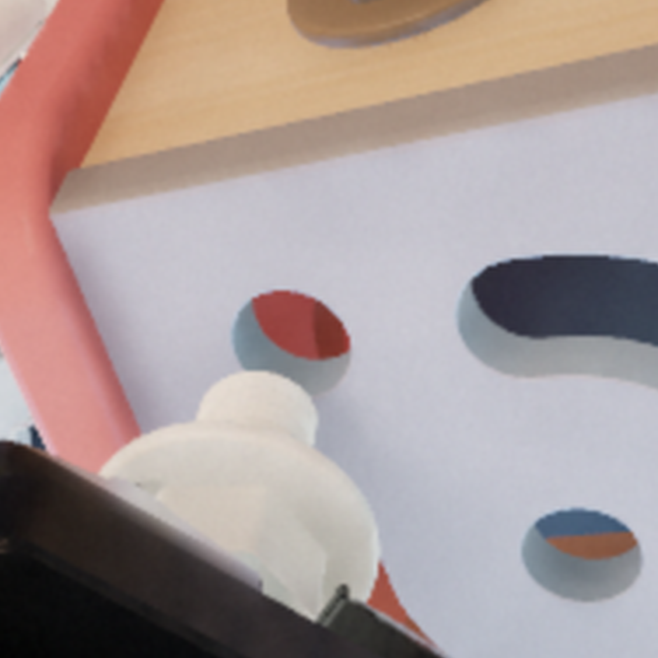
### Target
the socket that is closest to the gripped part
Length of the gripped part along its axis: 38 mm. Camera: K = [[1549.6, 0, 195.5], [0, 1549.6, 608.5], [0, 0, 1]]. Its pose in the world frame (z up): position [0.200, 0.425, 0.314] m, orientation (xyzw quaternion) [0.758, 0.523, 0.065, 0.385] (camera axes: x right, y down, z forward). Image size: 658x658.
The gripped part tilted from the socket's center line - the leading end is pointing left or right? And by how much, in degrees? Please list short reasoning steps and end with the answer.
Leading end at (263, 409)
20 mm back along its center line: (240, 512)
If it were straight, that would be at (215, 508)
The difference has a component of 24.5 px right
At about 8.86 px/mm, that's 24.5 / 8.86 = 2.8 mm
Its rear end leans asin(2.8 / 20) = 8° that way, so its leading end points left
Answer: Left, 8°
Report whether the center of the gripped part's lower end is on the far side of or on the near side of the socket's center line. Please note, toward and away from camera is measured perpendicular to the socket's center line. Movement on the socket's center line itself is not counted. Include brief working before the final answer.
Leading end at (263, 409), socket at (290, 345)
Gap along the axis ≈ 10.3 mm
Pushed straight in, it lands at (285, 363)
Its miss has a component of 18.4 px to the far side
Scale that way ≈ 6.51 px/mm
Offset = 18.4 / 6.51 = 2.8 mm
Answer: Far side
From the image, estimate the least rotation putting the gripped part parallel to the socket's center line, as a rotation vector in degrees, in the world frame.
[7, -4, 0]
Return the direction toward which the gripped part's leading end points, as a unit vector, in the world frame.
[-0.07, -0.13, -0.99]
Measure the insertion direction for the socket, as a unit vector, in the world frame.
[0.00, 0.00, -1.00]
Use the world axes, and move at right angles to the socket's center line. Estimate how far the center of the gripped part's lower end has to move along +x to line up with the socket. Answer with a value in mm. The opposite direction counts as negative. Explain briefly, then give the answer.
Move right ≈ -0.4 mm, along [0.73, 0.68, 0.00]
Move to the far side ≈ -2.8 mm, along [0.68, -0.73, 0.00]
x: -0.4 × 0.73 + -2.8 × 0.68 = -2.2 mm
Answer: -2.2
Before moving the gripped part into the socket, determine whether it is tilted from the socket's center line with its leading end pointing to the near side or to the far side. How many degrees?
Far side, 3°
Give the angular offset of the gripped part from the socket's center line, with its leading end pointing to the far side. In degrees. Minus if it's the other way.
3
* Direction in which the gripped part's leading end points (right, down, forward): [0.16, -0.67, 0.72]
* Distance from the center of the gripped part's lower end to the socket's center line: 2.9 mm
